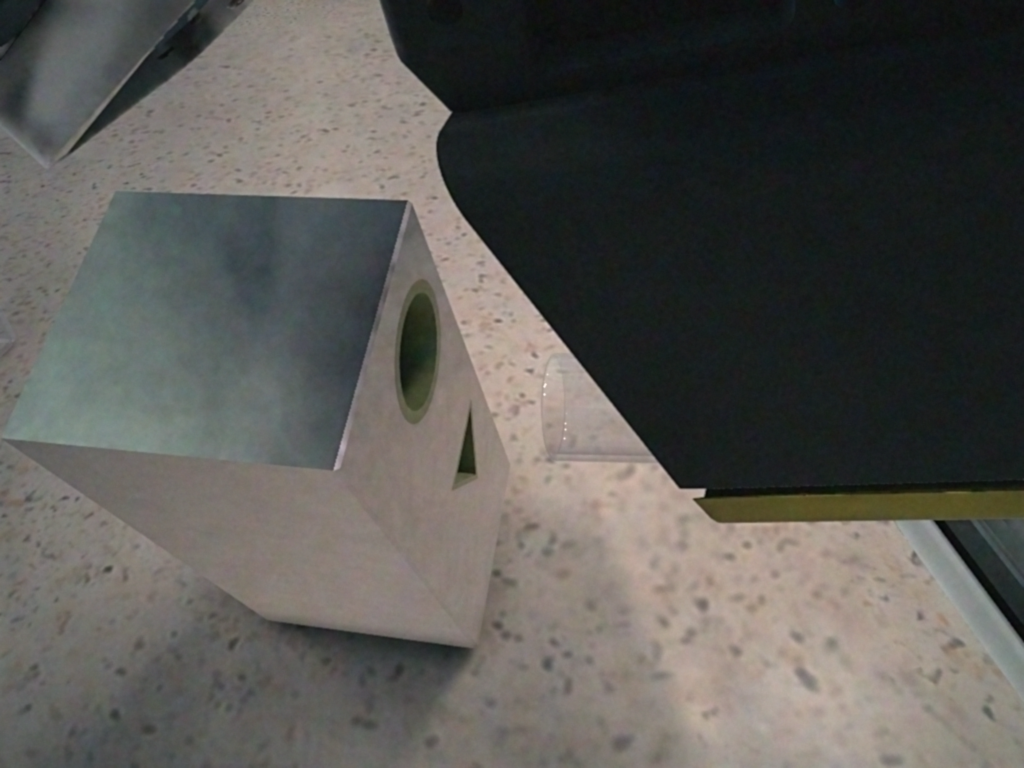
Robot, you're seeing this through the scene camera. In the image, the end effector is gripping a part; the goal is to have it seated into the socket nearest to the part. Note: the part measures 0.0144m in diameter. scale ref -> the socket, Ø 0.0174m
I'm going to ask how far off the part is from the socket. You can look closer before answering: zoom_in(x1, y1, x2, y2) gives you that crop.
zoom_in(250, 180, 690, 620)
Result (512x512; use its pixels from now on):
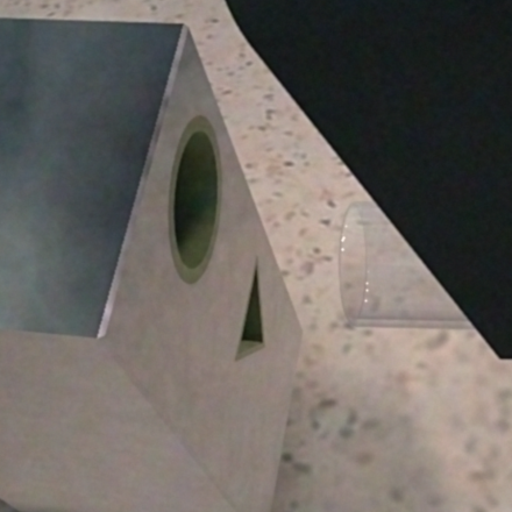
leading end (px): (353, 264)
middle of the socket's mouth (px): (197, 200)
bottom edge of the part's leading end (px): (352, 326)
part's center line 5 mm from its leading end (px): (395, 264)
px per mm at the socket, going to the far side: 2.5
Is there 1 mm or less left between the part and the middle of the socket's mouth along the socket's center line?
no
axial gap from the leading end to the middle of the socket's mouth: 22 mm
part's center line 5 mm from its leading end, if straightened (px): (396, 267)
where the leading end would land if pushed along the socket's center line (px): (175, 250)
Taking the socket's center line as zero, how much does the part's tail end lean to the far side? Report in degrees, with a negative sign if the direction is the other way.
-4
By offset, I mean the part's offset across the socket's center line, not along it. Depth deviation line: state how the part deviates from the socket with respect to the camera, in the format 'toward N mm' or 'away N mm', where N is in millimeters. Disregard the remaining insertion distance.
toward 7 mm
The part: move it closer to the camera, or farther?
Farther
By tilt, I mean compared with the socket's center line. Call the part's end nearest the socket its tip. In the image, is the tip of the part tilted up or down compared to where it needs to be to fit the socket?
down
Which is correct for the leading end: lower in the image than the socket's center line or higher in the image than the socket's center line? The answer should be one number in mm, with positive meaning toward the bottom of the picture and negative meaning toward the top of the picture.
6
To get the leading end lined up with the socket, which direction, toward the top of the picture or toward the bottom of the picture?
up
